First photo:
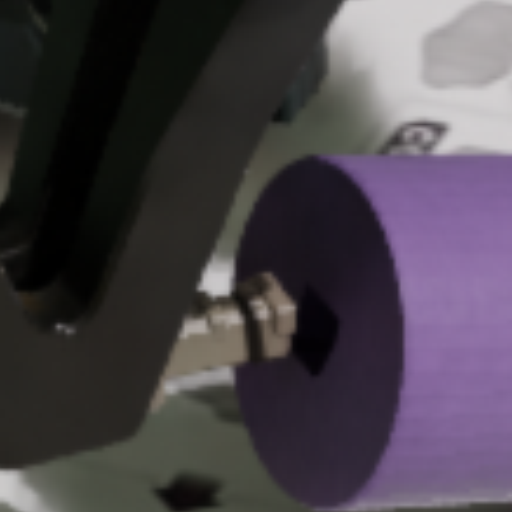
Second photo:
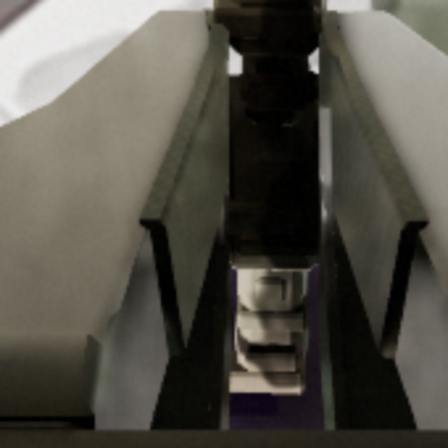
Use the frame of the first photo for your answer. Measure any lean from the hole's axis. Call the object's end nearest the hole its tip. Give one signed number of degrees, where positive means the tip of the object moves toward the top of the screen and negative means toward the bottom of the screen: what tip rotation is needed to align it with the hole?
-10
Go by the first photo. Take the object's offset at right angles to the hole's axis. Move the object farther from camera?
No
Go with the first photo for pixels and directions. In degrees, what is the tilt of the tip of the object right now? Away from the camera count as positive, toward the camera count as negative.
-10°
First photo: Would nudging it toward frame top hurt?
Yes
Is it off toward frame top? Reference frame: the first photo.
Yes
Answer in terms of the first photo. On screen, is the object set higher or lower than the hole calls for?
higher
